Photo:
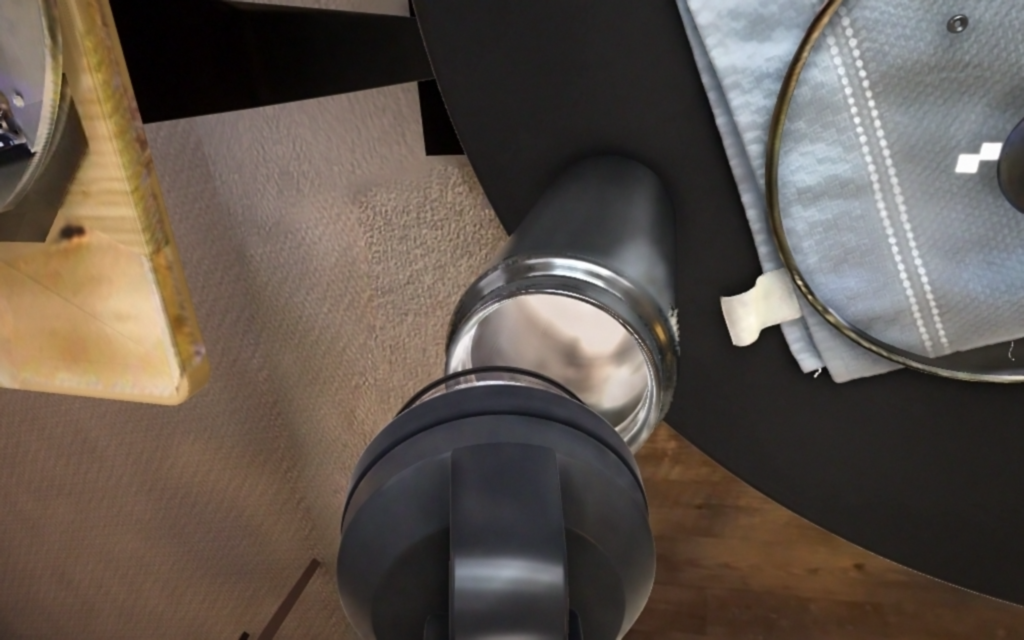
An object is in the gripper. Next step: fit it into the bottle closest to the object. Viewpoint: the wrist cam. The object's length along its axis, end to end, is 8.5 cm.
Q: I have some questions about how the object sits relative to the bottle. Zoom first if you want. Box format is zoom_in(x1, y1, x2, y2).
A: zoom_in(280, 100, 820, 640)
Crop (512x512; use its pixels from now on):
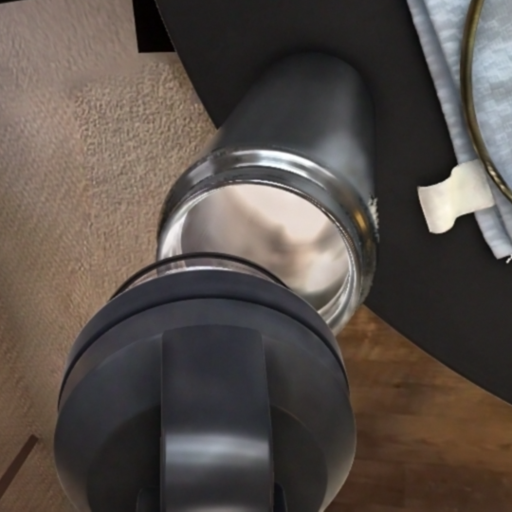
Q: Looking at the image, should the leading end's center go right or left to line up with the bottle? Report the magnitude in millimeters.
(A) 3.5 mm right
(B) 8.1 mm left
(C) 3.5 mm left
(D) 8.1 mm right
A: D
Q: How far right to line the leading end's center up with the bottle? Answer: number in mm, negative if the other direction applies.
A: +8.1
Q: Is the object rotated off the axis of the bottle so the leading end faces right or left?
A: Left
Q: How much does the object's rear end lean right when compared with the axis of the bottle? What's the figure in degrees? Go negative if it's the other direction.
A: +14.3
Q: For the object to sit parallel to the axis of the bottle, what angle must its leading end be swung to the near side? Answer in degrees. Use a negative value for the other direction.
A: +6.2
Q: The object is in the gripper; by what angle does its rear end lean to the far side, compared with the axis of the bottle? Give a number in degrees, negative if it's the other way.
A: -6.2
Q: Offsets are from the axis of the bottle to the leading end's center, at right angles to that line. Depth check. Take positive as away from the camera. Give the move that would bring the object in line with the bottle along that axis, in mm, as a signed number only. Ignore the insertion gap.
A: -11.1
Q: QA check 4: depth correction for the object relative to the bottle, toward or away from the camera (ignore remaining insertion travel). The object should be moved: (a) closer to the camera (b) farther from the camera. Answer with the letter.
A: a
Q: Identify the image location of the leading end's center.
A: (203, 345)
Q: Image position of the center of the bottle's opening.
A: (254, 276)
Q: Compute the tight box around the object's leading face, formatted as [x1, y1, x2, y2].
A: [95, 250, 308, 428]
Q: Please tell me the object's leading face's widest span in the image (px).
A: 213 px
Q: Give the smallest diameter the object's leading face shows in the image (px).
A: 177 px
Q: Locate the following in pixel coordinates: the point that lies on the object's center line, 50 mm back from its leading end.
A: (207, 469)
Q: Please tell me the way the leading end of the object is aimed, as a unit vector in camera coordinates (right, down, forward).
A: [-0.05, -0.38, 0.92]
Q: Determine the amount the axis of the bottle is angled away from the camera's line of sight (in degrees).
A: 31.8°
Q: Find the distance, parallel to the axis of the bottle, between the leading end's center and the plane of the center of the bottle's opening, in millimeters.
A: 31.5 mm
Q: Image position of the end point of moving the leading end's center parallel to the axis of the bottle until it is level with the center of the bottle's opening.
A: (224, 292)
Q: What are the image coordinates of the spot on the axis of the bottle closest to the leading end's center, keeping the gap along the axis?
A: (237, 327)
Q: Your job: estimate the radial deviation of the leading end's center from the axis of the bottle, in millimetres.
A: 13.7 mm
